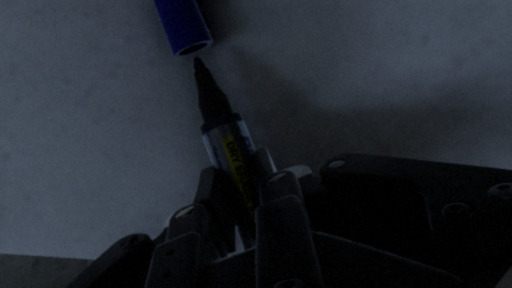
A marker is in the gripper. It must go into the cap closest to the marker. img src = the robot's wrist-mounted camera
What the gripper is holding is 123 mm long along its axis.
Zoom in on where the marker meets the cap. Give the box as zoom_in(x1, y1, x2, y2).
zoom_in(120, 40, 220, 140)
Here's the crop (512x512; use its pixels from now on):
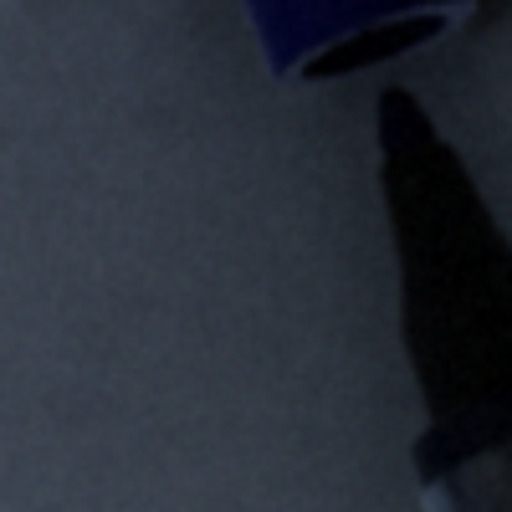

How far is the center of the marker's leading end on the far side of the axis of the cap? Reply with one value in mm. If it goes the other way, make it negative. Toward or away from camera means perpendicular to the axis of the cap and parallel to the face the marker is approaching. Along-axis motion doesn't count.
-5

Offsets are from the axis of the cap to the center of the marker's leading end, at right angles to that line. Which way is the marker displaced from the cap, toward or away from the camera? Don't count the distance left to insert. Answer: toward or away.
toward

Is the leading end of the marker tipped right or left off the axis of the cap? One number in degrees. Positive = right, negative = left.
1

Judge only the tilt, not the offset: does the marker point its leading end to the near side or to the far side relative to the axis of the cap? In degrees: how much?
far side, 13°

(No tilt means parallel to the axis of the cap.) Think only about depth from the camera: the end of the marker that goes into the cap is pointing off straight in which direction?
Away from the camera
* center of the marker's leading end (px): (388, 87)
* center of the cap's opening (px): (374, 46)
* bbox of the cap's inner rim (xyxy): [300, 13, 448, 78]
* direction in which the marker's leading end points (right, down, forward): [-0.36, -0.92, 0.17]
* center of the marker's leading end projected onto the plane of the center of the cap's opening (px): (368, 36)
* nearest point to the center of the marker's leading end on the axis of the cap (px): (395, 96)
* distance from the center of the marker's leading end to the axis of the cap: 5 mm
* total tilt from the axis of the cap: 13°
